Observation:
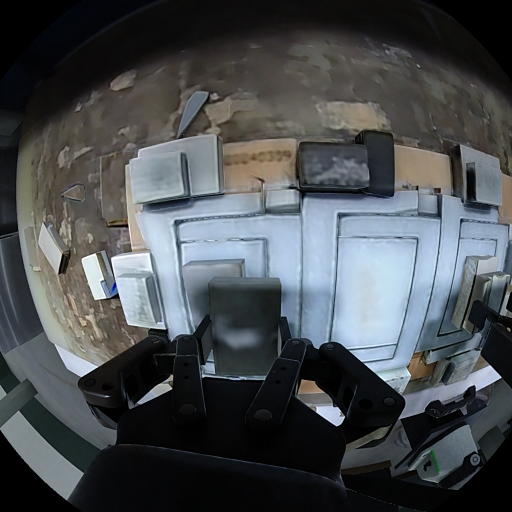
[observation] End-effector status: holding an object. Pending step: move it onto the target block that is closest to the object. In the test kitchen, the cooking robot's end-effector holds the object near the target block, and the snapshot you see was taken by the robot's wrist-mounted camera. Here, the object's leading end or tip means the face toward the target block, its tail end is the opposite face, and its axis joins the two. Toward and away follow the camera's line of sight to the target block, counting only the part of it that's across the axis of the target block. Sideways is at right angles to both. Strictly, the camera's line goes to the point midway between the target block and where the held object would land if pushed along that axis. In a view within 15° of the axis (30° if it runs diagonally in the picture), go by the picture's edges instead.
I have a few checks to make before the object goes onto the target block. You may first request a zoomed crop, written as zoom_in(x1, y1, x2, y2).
zoom_in(170, 180, 370, 380)
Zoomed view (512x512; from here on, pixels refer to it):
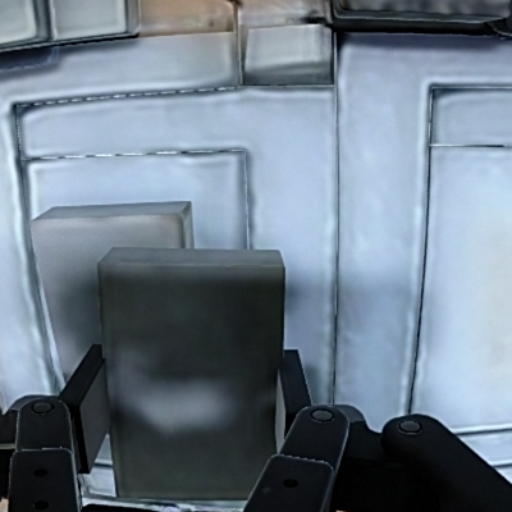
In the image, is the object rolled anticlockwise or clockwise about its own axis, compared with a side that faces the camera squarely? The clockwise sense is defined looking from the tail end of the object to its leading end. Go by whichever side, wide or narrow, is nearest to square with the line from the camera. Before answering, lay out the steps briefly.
Across its leading end, its midline runs from (117, 366) to (278, 369)
Square to the camera, that would run from (117, 355) to (277, 380)
So it's rolled about 9° anticlockwise
So: anticlockwise
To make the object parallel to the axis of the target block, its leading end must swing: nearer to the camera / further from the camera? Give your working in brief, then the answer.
If it were straight, the object would be seen about 34° from end-on
It's seen about 27° from end-on
Its tail end leans 34 - 27 = 7° nearer to the camera, so its leading end points further from the camera
So: nearer
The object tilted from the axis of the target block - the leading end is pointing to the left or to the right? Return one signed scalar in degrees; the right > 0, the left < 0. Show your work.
Leading end at (197, 369)
10 mm back along its center line: (194, 384)
If it were straight, that would be at (191, 387)
The difference has a component of 1.8 px to the right
At about 3.41 px/mm, that's 1.8 / 3.41 = 0.5 mm
Its tail end leans asin(0.5 / 10) = 3° that way, so its leading end points to the left
So: -3
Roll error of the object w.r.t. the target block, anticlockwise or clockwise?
clockwise
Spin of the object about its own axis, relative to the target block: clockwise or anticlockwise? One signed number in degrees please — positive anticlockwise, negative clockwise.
-3
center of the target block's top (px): (117, 333)
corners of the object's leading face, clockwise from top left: (109, 246), (282, 247), (273, 469), (125, 465)
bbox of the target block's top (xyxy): [28, 214, 201, 434]
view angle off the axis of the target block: 34 degrees
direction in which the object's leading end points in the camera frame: [0.03, -0.15, 0.99]
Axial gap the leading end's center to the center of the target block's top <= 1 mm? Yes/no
no
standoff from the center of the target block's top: 11.7 mm
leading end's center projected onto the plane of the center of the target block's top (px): (203, 350)
